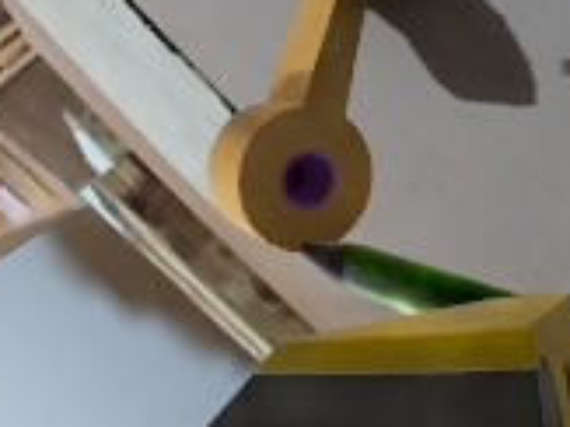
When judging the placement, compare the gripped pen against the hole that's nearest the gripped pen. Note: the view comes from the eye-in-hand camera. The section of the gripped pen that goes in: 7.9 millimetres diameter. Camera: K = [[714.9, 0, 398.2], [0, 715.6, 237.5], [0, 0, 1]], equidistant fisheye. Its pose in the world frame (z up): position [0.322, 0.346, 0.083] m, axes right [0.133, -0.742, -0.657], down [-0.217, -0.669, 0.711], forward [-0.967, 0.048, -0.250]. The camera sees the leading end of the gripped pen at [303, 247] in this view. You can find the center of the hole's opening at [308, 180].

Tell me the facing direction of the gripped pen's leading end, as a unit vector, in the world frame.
[-0.79, 0.61, 0.08]
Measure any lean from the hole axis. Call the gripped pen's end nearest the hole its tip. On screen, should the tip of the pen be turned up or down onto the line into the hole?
up
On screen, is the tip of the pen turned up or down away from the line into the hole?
down
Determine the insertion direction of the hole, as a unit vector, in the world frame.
[-0.82, 0.57, 0.00]
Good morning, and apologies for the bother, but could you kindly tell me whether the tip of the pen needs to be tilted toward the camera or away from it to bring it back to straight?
Away
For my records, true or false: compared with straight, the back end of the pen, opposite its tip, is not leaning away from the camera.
False
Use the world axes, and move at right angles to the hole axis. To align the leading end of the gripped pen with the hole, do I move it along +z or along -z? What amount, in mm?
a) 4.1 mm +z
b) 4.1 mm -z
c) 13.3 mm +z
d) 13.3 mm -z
d
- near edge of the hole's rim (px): [287, 170]
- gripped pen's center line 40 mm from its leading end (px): [417, 289]
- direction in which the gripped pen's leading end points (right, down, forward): [-0.61, -0.17, 0.77]
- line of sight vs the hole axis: 26°
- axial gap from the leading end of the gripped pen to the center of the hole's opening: 9.9 mm
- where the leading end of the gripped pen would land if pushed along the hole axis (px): [285, 238]
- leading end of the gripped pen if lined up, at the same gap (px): [327, 185]
